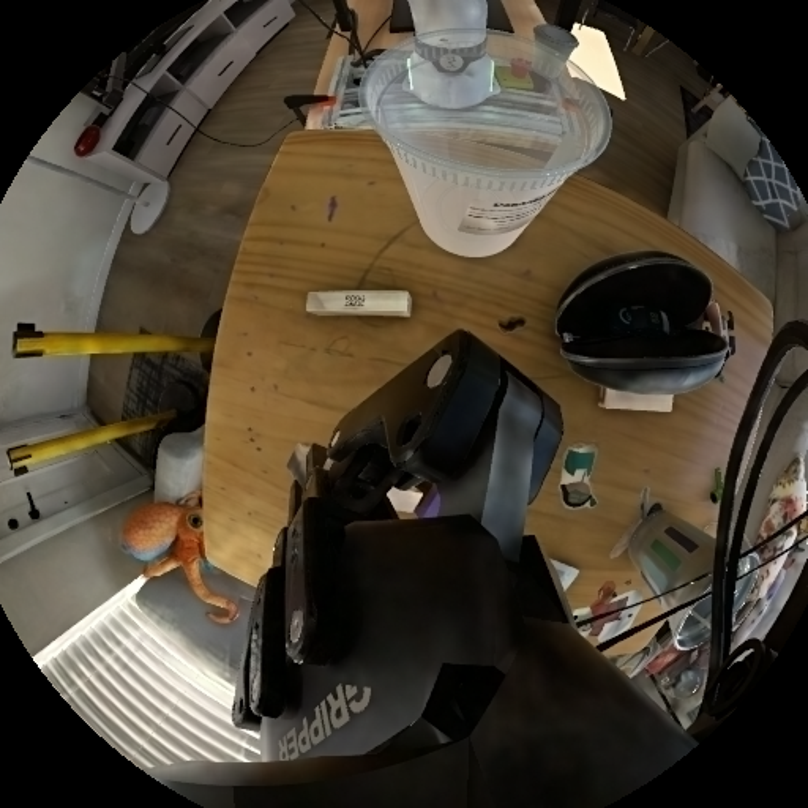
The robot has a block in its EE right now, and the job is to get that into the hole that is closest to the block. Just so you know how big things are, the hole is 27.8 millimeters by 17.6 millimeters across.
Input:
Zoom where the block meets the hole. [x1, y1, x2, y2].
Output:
[270, 380, 470, 580]
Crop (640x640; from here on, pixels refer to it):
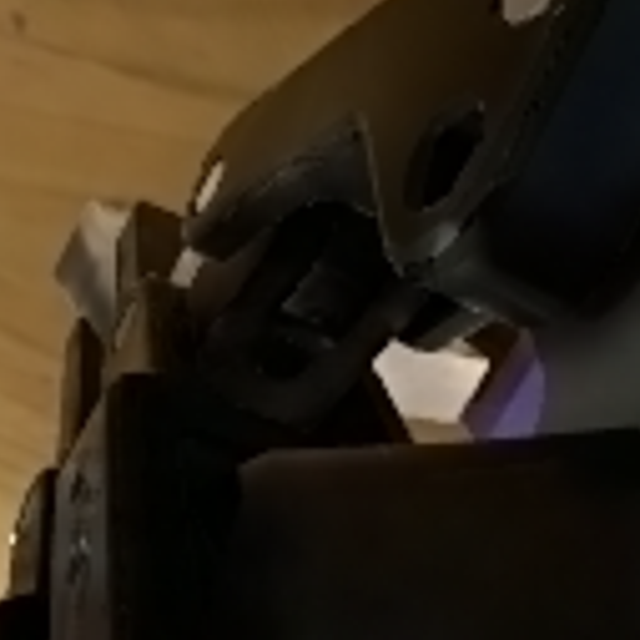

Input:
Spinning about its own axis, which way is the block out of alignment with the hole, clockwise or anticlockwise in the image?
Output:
It's out anticlockwise.

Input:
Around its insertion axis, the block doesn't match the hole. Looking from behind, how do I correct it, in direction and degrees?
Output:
Clockwise by 7°

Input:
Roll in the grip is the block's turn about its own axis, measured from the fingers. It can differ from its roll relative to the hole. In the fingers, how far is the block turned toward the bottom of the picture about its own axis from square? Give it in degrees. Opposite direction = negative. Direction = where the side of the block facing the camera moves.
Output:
-2

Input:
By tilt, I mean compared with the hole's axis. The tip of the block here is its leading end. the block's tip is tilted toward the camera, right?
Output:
no

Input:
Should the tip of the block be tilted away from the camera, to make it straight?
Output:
No

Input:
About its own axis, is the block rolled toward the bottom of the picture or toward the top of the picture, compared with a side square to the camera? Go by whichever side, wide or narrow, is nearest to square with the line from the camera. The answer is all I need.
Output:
down

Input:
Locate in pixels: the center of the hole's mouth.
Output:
(468, 328)

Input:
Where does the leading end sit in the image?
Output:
(434, 360)

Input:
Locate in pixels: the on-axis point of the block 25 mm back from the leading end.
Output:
(343, 340)

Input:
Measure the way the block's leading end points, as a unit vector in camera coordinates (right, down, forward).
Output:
[0.63, 0.35, 0.69]

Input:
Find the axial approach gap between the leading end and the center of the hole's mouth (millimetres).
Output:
8.5
